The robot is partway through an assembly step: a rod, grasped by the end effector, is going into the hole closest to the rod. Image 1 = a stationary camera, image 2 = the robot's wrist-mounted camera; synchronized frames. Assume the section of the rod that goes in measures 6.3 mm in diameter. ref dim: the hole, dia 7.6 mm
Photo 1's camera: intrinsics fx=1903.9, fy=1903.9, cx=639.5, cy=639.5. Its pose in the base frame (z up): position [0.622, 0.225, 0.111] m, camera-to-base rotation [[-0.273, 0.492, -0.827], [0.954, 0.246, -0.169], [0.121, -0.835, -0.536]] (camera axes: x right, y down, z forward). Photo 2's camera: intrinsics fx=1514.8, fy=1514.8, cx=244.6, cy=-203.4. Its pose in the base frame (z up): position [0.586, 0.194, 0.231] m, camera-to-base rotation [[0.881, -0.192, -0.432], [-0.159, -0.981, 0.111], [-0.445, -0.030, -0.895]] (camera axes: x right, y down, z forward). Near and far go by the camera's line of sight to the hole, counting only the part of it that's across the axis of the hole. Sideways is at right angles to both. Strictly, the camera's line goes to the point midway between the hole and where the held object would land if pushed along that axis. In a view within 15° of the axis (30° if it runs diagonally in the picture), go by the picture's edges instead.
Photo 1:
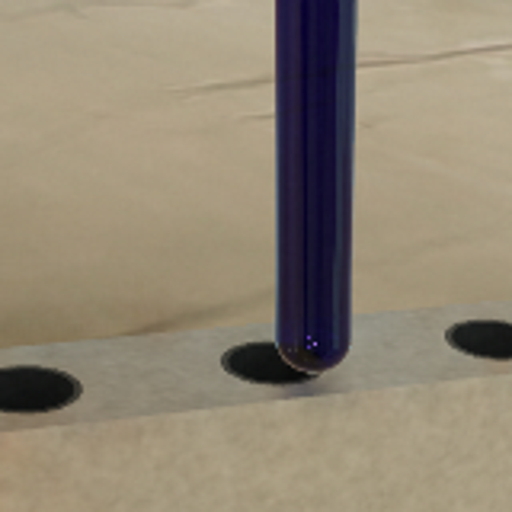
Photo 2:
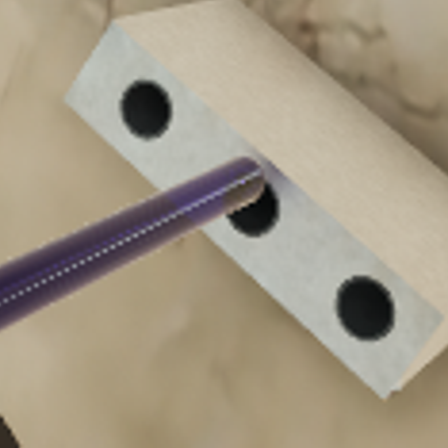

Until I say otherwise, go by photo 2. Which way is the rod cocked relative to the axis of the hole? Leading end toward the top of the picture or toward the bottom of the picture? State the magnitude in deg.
up, 1°
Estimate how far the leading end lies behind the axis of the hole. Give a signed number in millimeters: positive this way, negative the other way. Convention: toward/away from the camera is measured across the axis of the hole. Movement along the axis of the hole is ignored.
-2.4
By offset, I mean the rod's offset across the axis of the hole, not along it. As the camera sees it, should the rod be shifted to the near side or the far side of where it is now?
the far side
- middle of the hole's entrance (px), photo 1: [273, 362]
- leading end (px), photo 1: [312, 369]
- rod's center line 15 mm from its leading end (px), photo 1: [314, 199]
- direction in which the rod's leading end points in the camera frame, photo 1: [-0.10, 0.83, 0.55]
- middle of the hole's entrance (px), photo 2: [251, 205]
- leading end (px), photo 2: [251, 175]
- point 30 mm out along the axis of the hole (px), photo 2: [142, 257]
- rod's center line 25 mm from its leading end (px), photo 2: [165, 216]
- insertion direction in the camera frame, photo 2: [0.45, 0.03, 0.89]
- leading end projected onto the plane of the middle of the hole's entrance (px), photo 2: [254, 174]
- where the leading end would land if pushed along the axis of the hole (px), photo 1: [312, 379]
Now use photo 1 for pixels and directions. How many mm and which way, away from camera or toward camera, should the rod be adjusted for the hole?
2.8 mm away from the camera.
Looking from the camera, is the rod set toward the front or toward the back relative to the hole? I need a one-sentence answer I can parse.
It is set toward the front.
